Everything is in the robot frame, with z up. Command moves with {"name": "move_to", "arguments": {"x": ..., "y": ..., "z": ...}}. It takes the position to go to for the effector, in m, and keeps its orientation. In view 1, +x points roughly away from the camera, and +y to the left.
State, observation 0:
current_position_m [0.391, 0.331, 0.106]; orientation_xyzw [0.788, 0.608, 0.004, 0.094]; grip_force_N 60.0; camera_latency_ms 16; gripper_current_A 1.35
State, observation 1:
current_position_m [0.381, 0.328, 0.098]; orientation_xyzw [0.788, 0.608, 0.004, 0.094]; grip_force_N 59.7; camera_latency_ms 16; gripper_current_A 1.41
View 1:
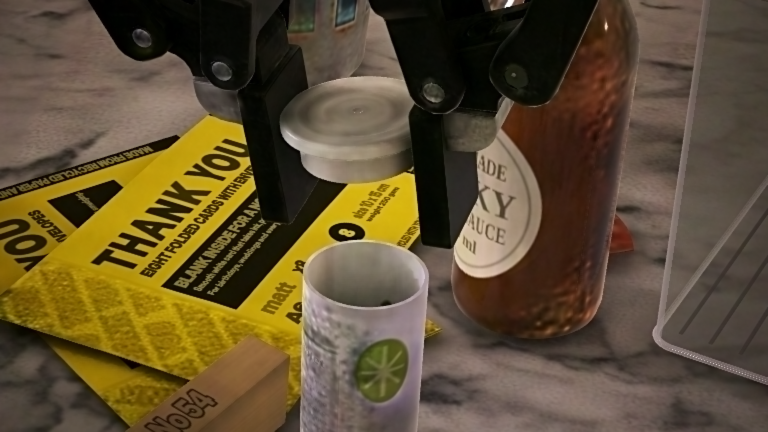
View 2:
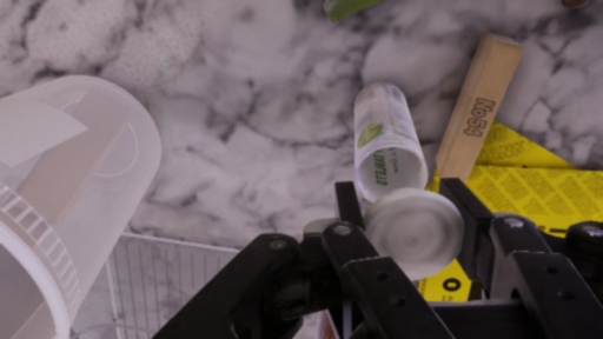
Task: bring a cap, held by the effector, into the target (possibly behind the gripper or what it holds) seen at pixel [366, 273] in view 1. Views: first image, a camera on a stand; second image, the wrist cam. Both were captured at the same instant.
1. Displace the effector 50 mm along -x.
{"name": "move_to", "arguments": {"x": 0.331, "y": 0.328, "z": 0.098}}
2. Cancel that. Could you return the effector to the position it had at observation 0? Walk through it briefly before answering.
Now at [0.381, 0.328, 0.098]
Move by [0.010, 0.003, 0.008]
x: 0.381 + 0.010 = 0.391
y: 0.328 + 0.003 = 0.331
z: 0.098 + 0.008 = 0.106
Answer: {"name": "move_to", "arguments": {"x": 0.391, "y": 0.331, "z": 0.106}}
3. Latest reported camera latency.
16 ms
